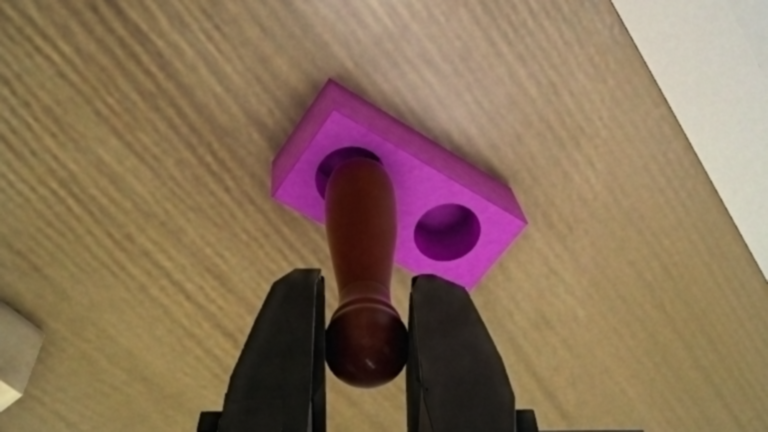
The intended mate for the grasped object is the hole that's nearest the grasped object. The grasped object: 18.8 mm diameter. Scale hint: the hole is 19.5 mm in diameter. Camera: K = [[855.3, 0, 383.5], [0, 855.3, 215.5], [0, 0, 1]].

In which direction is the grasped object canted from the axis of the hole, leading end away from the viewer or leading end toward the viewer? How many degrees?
4.2° toward
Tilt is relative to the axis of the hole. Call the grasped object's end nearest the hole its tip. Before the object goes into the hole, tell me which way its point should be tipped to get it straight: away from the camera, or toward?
Away
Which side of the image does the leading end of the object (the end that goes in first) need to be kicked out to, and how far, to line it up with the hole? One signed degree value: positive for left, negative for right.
4.0°
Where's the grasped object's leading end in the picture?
[359, 182]
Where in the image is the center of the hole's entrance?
[350, 178]
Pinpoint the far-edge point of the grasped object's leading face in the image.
[364, 207]
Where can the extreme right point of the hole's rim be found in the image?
[386, 173]
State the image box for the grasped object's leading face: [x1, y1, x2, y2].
[328, 155, 390, 207]
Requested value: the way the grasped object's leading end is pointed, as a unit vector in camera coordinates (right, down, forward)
[-0.05, -0.57, 0.82]
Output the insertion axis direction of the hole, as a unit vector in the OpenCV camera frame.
[-0.10, -0.50, 0.86]
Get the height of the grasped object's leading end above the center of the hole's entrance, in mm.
2.0
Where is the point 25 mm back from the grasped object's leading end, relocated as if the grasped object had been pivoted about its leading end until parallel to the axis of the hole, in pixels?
[368, 229]
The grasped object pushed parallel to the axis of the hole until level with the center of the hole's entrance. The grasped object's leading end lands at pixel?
[359, 178]
